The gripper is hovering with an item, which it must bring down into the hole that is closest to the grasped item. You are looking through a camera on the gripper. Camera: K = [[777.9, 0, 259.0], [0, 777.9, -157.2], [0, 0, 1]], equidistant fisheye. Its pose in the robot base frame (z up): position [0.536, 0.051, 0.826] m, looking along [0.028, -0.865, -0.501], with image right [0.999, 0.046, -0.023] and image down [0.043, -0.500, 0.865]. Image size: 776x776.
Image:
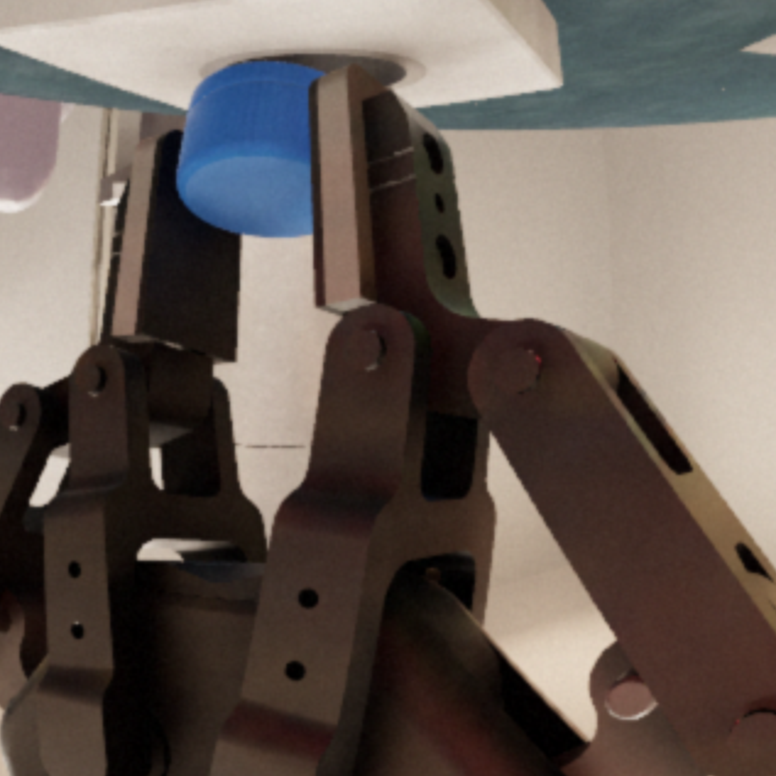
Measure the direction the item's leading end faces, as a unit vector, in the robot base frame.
[0.11, -0.44, -0.89]

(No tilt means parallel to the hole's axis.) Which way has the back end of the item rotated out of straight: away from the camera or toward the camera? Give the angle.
Toward the camera, 27°

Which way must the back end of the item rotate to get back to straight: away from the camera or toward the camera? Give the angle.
Away from the camera, 27°

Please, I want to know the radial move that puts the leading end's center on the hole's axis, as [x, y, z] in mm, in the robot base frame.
[6.4, -1.8, 0.0]

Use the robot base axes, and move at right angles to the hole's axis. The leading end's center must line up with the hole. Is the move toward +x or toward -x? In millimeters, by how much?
+x, 6.4 mm

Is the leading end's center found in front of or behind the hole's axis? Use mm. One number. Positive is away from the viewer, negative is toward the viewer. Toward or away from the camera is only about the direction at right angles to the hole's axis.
-2.4

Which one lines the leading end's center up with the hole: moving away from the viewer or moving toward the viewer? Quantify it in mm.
away, 2.4 mm

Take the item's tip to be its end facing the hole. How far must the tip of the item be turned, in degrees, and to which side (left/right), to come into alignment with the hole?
4 degrees, left

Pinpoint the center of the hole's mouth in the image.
[312, 76]

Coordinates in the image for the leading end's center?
[276, 115]

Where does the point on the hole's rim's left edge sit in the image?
[219, 75]

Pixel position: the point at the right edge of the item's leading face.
[364, 119]

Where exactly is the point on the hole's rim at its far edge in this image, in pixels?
[310, 95]

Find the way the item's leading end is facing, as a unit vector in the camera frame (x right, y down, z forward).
[0.11, -0.54, 0.83]

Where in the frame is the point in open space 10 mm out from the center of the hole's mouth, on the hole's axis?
[312, 132]

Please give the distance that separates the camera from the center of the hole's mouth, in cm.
13.9 cm

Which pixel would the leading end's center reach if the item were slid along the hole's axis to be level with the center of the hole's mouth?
[277, 73]

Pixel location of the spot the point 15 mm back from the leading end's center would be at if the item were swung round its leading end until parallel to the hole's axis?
[275, 201]
